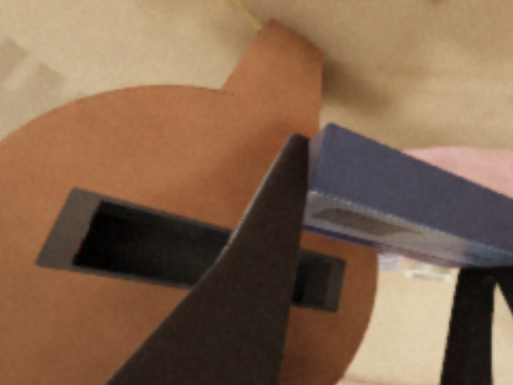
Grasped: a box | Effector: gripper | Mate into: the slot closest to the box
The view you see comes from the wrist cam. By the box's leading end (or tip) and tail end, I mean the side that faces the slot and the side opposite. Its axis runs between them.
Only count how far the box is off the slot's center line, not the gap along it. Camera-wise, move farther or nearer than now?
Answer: Nearer

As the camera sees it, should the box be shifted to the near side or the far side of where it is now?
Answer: the near side

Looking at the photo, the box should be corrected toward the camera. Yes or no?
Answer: Yes

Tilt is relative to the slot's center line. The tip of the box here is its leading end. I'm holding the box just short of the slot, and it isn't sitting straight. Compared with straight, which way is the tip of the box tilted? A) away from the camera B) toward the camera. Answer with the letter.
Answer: A

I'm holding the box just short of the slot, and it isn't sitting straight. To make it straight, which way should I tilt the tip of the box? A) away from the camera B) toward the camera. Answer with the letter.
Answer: B
